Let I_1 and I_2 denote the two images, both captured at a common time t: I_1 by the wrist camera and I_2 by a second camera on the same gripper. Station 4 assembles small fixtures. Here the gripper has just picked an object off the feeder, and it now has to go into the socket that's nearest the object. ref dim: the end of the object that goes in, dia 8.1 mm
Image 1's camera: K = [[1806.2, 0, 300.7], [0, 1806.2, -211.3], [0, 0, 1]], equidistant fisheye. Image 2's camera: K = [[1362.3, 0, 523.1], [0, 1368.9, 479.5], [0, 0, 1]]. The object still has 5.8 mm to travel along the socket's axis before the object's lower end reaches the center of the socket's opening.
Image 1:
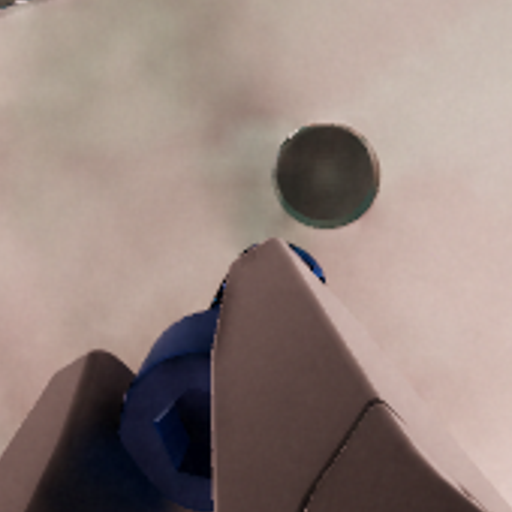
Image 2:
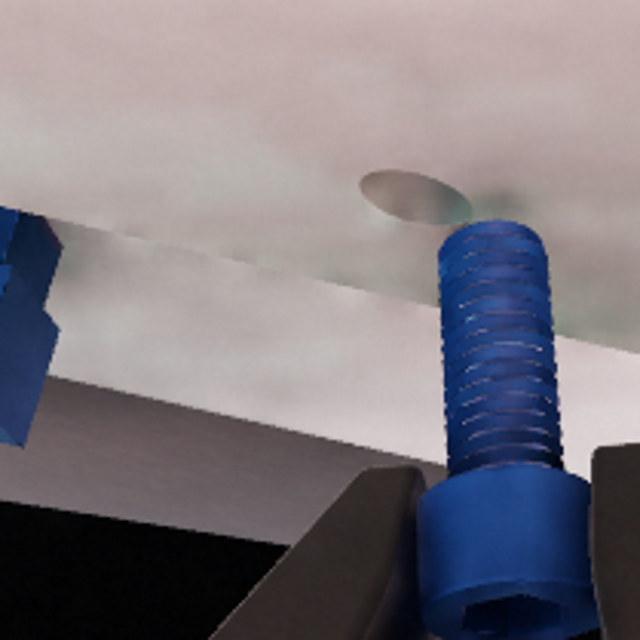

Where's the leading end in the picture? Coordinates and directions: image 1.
[277, 284]
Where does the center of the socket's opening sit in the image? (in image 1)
[326, 175]
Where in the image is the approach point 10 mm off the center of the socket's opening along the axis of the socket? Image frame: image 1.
[328, 178]
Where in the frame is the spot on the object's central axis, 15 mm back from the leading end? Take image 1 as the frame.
[244, 357]
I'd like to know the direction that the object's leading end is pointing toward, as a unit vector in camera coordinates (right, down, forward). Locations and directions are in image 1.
[0.15, -0.10, 0.98]
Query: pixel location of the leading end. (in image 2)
[492, 253]
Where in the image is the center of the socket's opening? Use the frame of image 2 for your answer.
[415, 200]
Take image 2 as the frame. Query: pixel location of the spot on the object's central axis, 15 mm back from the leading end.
[503, 434]
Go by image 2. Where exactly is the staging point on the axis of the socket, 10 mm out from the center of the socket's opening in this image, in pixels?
[387, 316]
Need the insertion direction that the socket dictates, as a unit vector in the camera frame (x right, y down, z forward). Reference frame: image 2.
[0.20, -0.95, 0.25]
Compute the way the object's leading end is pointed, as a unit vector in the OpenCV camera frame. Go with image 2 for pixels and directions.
[-0.06, -0.90, 0.43]
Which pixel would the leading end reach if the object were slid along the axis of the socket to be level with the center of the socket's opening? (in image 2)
[508, 182]
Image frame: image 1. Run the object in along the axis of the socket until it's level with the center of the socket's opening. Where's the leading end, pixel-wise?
[278, 279]
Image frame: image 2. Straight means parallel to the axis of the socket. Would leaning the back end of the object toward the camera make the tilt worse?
Yes
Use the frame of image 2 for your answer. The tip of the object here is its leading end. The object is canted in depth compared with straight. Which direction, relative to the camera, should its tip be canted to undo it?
Toward the camera
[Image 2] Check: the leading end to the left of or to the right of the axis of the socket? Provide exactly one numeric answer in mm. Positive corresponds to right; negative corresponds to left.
+6.6
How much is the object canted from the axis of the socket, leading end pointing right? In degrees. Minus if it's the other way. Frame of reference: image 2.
-13.1
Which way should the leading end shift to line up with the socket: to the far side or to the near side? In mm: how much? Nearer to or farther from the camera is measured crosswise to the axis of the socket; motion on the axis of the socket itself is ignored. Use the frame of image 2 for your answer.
7.2 mm to the far side
